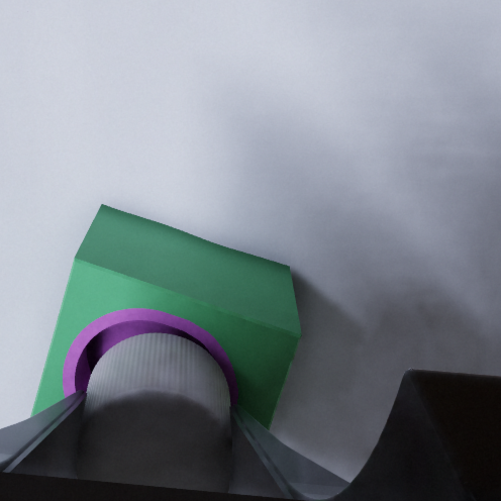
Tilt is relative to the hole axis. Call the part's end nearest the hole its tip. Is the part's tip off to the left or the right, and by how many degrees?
The left, 5°
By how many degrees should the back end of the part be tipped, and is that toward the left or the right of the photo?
5°, toward the left.
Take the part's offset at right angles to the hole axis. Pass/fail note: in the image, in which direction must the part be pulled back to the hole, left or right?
Left
